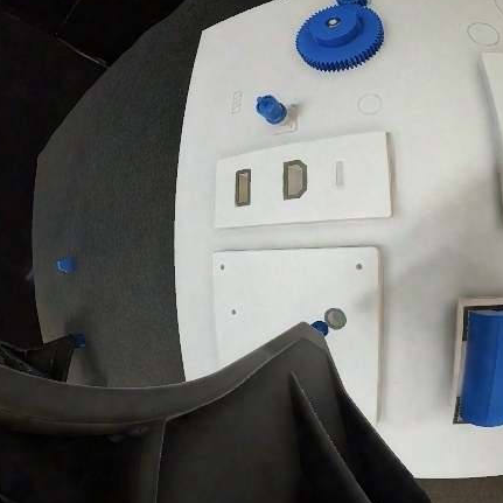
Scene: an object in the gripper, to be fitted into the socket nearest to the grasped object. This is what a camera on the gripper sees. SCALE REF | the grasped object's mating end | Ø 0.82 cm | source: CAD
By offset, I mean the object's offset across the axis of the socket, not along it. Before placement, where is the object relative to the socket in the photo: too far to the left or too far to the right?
It's too far to the right.

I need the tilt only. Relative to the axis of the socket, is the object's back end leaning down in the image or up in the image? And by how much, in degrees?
Hard to tell from this view: somewhere between 8 degrees up and 43 degrees down. A closer look or another angle would help.

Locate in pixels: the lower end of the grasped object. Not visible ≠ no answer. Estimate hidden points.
(320, 329)

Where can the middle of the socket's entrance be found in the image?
(335, 318)

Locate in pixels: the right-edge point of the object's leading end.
(329, 329)

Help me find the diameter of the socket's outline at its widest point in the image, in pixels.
16 px

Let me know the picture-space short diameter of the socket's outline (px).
15 px

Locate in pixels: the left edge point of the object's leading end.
(311, 328)

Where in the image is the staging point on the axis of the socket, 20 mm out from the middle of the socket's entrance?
(323, 327)

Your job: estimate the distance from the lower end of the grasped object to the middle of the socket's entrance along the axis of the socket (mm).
29 mm

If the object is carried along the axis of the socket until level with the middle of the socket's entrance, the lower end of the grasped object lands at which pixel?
(337, 316)
